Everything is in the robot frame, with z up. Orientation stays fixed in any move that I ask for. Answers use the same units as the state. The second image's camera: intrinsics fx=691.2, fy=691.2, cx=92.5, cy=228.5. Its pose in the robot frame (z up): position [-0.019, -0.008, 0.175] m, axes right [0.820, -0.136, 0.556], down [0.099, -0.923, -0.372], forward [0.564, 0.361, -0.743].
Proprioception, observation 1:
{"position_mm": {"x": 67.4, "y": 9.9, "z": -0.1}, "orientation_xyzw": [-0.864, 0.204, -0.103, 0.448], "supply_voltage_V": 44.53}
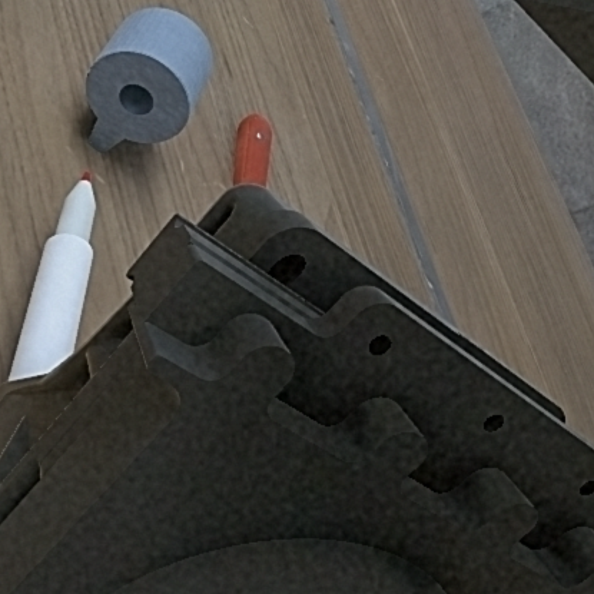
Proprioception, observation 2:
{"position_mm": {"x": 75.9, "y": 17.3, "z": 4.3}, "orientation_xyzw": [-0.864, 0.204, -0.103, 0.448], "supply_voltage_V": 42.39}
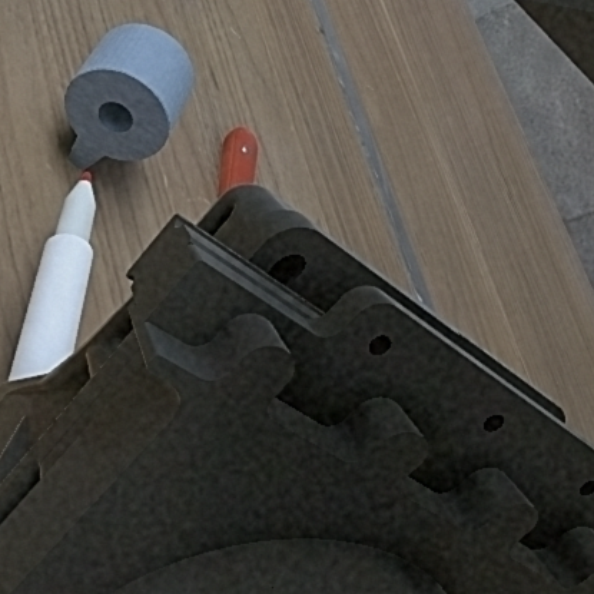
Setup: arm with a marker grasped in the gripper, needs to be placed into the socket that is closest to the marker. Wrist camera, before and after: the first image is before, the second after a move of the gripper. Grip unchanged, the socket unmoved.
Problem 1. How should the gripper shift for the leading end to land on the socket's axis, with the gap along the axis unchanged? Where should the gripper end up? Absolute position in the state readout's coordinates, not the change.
{"x": 74.6, "y": 18.3, "z": 3.7}

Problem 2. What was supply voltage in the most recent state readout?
42.39 V
